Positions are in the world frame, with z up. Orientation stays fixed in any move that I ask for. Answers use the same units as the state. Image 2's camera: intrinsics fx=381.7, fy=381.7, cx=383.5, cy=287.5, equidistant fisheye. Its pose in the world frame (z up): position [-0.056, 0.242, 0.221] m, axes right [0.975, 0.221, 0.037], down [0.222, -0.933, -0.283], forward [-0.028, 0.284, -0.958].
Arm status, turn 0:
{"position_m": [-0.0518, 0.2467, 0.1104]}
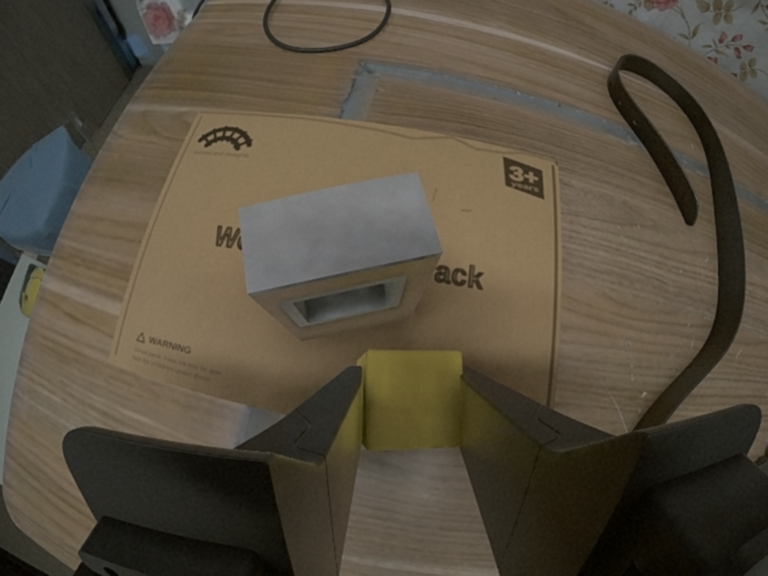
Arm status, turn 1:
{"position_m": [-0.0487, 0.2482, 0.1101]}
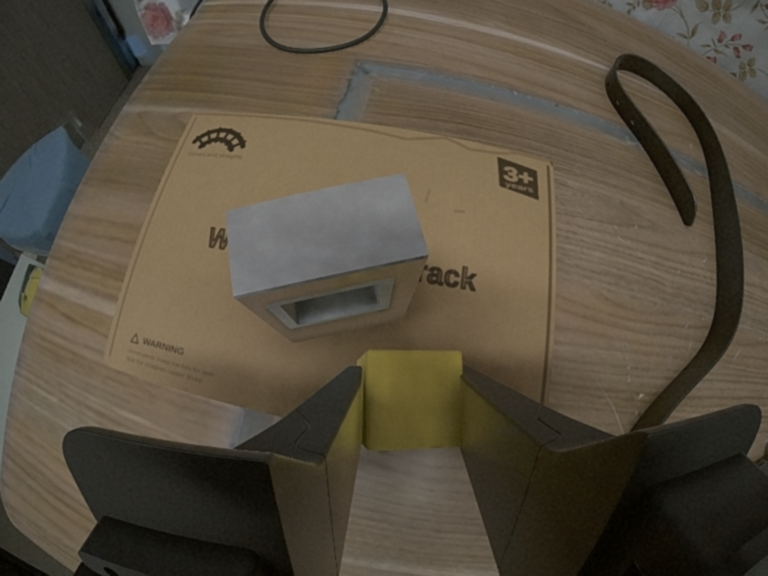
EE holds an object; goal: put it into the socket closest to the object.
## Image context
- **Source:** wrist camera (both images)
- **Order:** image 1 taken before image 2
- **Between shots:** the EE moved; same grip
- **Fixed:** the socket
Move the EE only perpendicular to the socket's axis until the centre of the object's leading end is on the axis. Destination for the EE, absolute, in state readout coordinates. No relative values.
[-0.0637, 0.2409, 0.1101]

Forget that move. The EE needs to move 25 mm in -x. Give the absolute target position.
[-0.0737, 0.2482, 0.1101]

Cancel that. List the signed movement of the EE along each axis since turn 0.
[0.0031, 0.0015, -0.0003]
